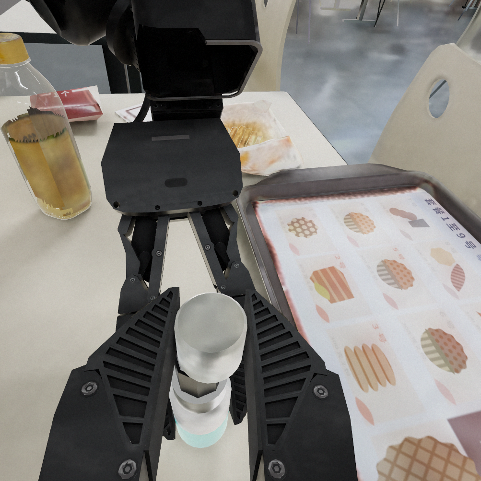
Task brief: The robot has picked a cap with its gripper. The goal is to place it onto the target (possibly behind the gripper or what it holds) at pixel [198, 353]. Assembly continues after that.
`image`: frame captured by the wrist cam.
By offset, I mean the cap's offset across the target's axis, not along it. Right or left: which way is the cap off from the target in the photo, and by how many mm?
Right, 5.6 mm
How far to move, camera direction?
2.0 mm away from the camera.
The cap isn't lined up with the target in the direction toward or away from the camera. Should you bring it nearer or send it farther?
Farther
